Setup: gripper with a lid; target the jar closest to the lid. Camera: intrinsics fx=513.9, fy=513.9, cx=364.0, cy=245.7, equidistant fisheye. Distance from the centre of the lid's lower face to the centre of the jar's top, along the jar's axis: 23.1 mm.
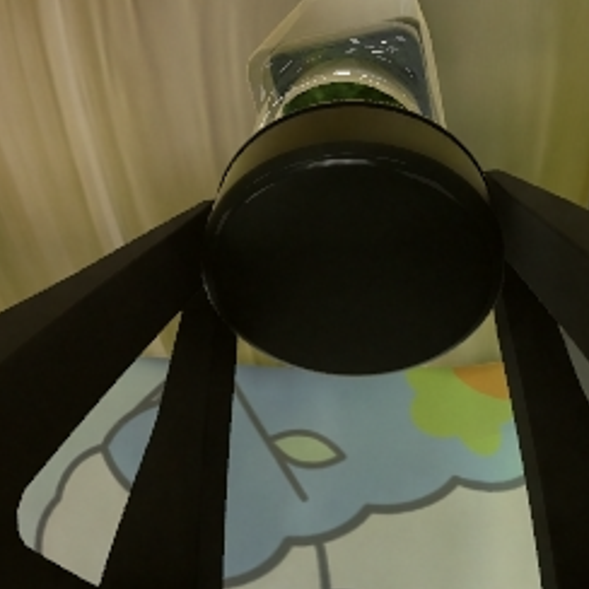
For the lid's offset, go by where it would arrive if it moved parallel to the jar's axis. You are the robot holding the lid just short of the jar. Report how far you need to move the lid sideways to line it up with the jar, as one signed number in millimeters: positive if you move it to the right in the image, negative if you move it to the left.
-3.5 mm
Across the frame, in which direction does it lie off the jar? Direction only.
right
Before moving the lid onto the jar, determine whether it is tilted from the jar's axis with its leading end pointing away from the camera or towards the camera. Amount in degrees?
Towards, 2 degrees
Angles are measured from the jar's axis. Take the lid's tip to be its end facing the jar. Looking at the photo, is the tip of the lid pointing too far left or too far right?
It's pointing too far left.
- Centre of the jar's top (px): (343, 161)
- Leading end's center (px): (353, 229)
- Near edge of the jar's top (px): (356, 69)
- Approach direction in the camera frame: [0.05, -0.60, 0.80]
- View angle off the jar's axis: 28 degrees
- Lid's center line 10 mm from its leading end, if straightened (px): (349, 270)
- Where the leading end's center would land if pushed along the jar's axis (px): (361, 161)
